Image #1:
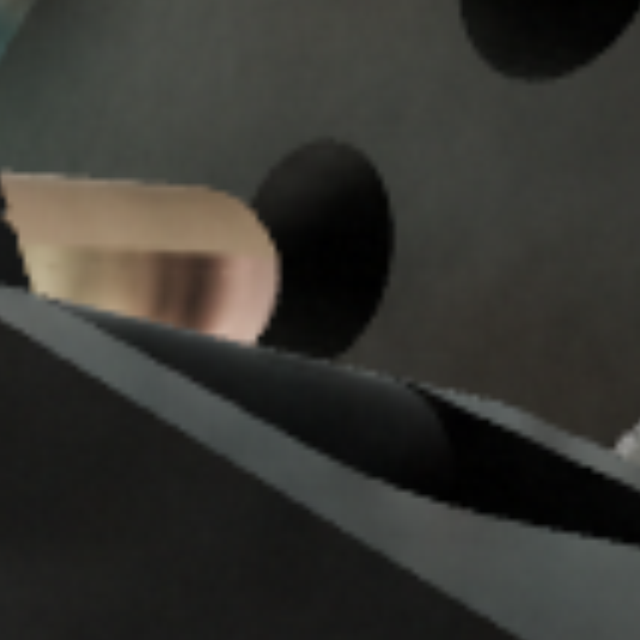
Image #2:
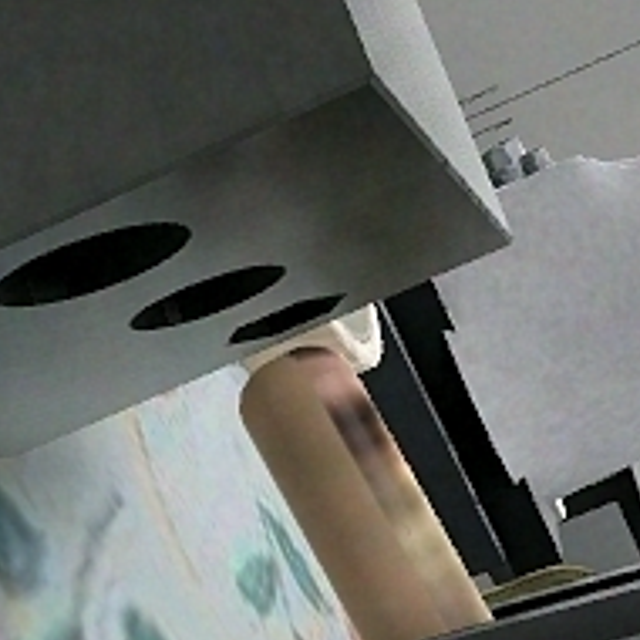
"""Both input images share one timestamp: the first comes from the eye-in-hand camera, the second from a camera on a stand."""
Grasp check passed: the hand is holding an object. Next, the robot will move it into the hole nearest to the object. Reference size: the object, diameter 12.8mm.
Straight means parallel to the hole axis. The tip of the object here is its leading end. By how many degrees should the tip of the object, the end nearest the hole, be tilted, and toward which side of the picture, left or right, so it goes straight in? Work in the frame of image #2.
7° to the right
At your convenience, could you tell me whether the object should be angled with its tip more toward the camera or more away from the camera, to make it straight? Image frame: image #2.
Toward
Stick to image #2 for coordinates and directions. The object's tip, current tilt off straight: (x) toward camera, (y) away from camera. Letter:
y
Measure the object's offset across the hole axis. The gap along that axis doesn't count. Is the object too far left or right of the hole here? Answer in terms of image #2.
right
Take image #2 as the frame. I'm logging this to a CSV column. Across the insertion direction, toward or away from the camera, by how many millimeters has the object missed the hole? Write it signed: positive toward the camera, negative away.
1.6
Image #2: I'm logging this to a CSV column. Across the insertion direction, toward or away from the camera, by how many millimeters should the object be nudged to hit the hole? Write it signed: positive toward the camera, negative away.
-1.6
